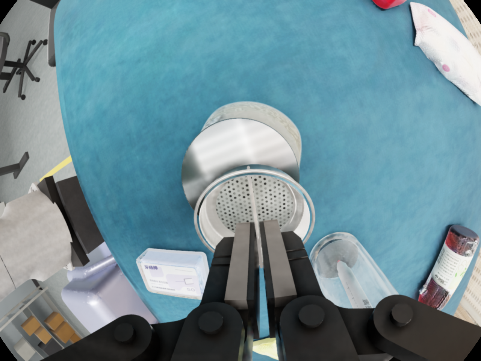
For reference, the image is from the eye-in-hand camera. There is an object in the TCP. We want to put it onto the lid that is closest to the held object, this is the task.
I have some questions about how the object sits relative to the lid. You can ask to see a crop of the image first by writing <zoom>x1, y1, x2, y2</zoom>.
<zoom>120, 50, 350, 280</zoom>
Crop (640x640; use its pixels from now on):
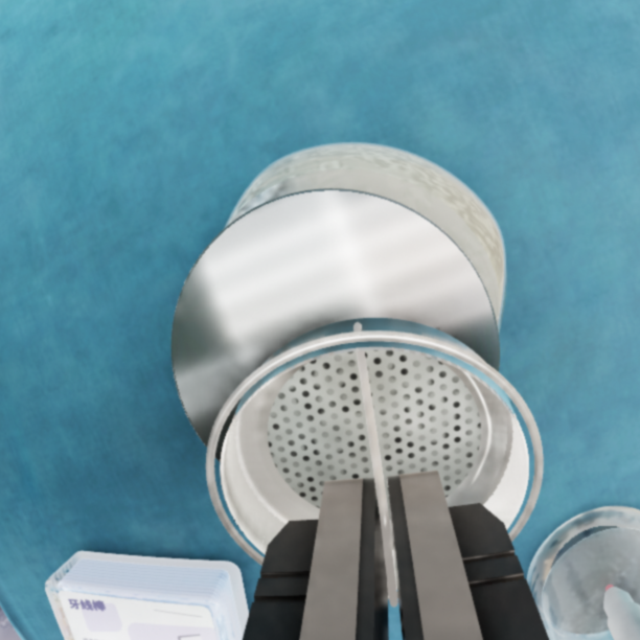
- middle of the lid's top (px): (330, 360)
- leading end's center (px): (374, 440)
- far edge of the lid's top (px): (295, 507)
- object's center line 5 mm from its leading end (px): (374, 458)
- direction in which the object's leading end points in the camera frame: [0.05, -0.44, 0.90]
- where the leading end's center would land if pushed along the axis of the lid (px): (376, 416)
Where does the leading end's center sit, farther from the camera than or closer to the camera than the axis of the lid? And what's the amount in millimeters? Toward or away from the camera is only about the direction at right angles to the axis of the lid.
farther, 8.4 mm
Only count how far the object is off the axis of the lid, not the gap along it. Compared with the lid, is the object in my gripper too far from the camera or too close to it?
It's too far from the camera.
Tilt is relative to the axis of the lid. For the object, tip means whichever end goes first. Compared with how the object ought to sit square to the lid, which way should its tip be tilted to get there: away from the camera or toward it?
Away from the camera
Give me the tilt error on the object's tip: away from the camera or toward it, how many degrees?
Toward the camera, 12°
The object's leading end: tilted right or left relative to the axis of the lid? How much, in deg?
left, 5°
